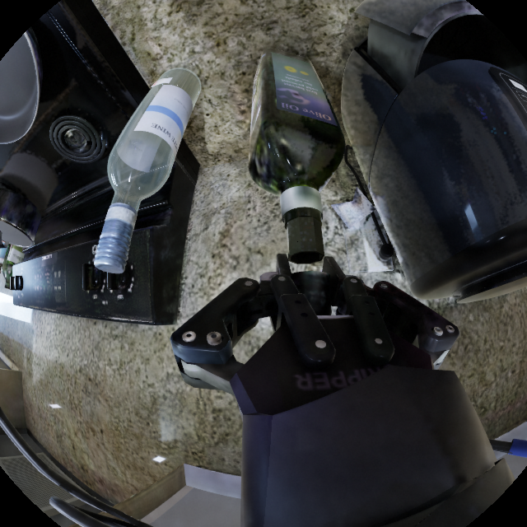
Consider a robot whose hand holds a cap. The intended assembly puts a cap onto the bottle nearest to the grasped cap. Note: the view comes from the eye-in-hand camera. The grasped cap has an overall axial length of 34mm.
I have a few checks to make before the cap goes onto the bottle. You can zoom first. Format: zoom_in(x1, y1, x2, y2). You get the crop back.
zoom_in(260, 220, 360, 320)
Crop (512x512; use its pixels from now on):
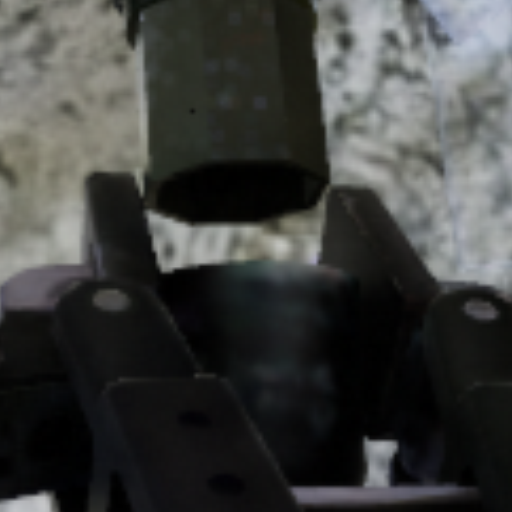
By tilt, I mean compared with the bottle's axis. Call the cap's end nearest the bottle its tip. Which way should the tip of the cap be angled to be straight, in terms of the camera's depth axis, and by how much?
Away from the camera, 3°
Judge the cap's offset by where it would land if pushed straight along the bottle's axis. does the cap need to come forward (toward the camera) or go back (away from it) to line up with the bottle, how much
forward, 7.6 mm
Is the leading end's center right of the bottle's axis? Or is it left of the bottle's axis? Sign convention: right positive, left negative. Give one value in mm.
0.6
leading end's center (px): [247, 290]
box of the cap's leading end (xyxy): [133, 260, 359, 315]
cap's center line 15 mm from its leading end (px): [249, 399]
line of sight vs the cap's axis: 76 degrees
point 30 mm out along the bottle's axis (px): [249, 417]
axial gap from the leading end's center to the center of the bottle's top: 11.1 mm
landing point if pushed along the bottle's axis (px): [242, 214]
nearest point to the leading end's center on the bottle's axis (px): [241, 274]
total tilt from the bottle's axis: 3 degrees
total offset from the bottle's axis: 7.6 mm
